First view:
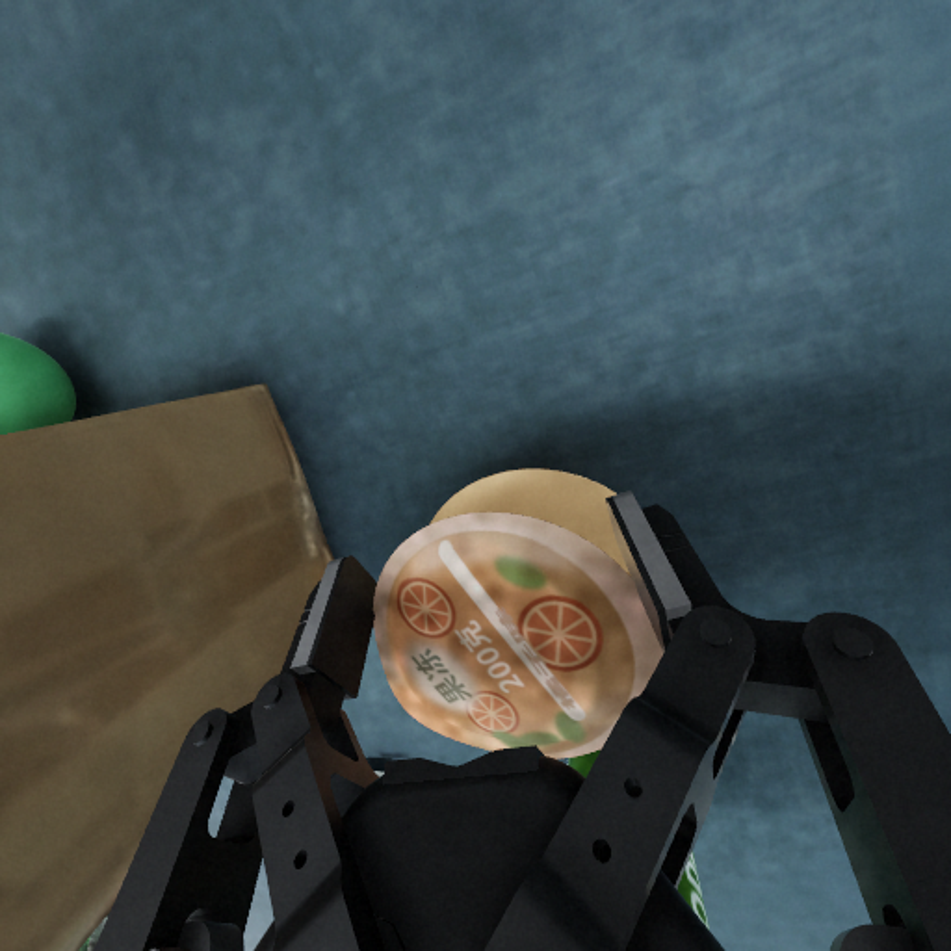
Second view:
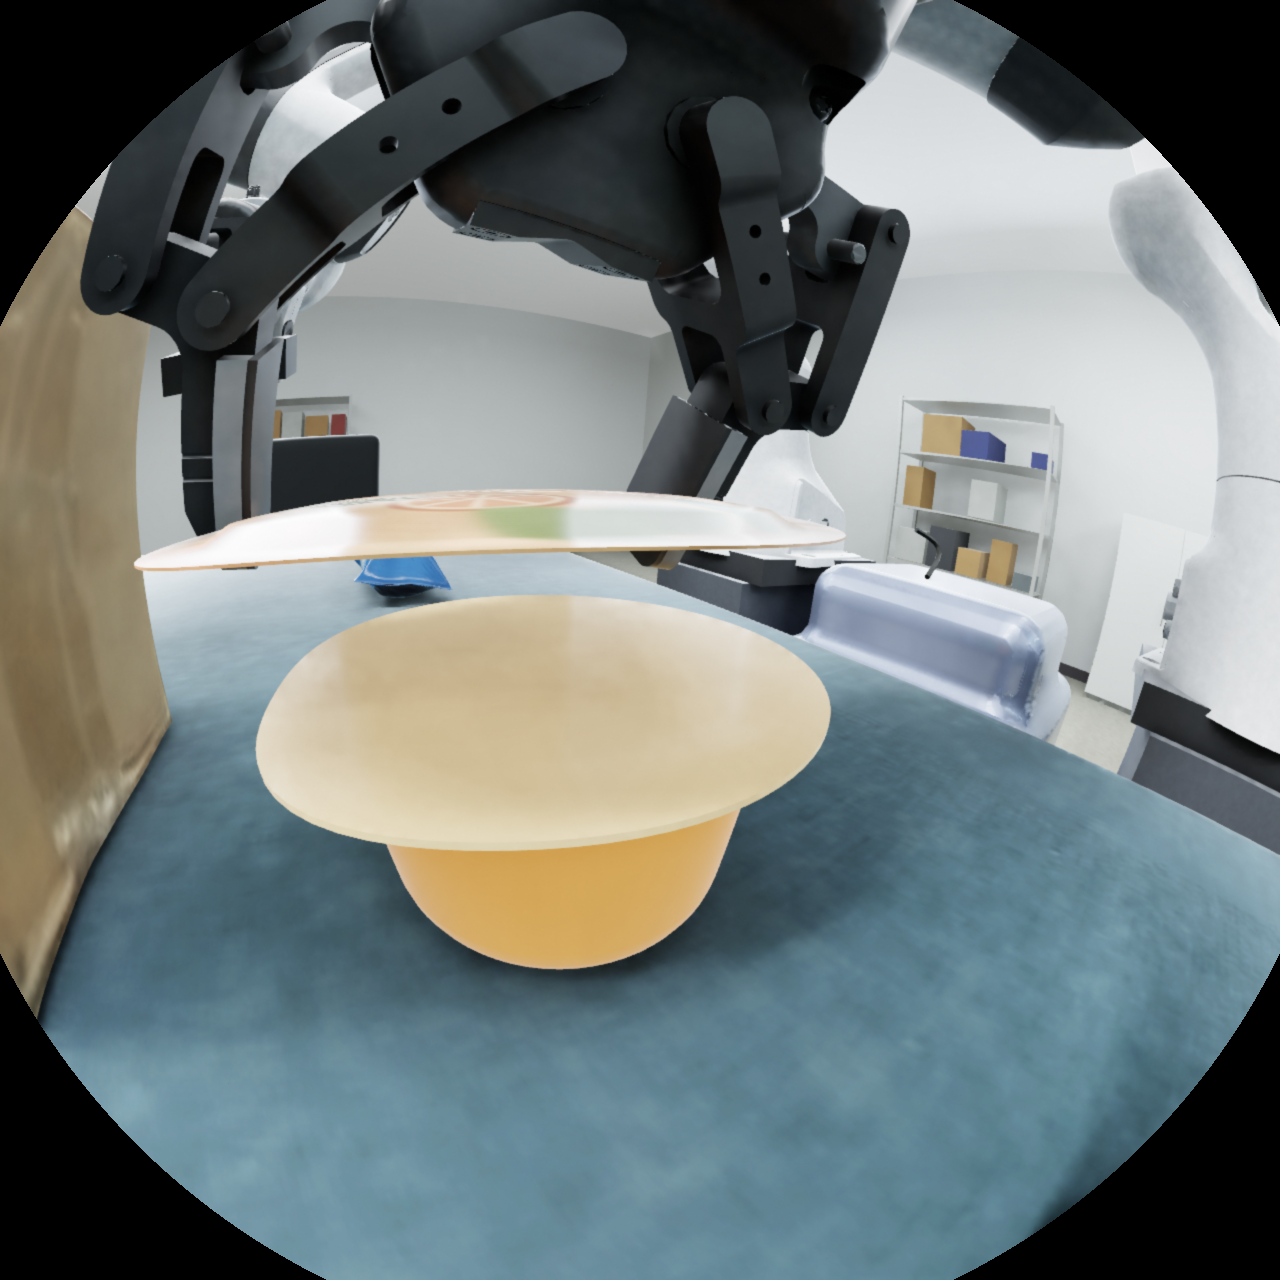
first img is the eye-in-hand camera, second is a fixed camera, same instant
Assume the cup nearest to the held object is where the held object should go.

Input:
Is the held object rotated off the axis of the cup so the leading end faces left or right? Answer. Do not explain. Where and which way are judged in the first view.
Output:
Right
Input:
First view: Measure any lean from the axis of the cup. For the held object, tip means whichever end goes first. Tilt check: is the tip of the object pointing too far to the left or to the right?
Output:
right
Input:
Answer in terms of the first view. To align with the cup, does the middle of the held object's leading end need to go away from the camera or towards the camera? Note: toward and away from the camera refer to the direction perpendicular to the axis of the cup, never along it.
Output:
Towards
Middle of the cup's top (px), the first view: [532, 595]
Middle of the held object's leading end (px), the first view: [498, 650]
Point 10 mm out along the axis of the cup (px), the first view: [528, 612]
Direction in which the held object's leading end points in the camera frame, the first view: [0.27, -0.31, 0.91]
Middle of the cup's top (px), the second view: [546, 660]
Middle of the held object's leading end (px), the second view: [501, 510]
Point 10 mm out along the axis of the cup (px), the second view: [547, 601]
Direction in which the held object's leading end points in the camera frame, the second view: [-0.05, 0.95, 0.31]
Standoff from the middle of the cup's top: 25 mm
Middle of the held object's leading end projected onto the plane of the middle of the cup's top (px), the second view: [501, 672]
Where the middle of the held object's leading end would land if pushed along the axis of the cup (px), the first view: [511, 603]
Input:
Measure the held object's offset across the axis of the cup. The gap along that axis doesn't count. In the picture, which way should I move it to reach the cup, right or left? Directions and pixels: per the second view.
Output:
right
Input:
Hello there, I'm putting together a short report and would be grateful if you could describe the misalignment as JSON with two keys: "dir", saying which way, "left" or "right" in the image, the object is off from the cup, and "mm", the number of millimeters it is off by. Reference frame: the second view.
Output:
{"dir": "left", "mm": 7}
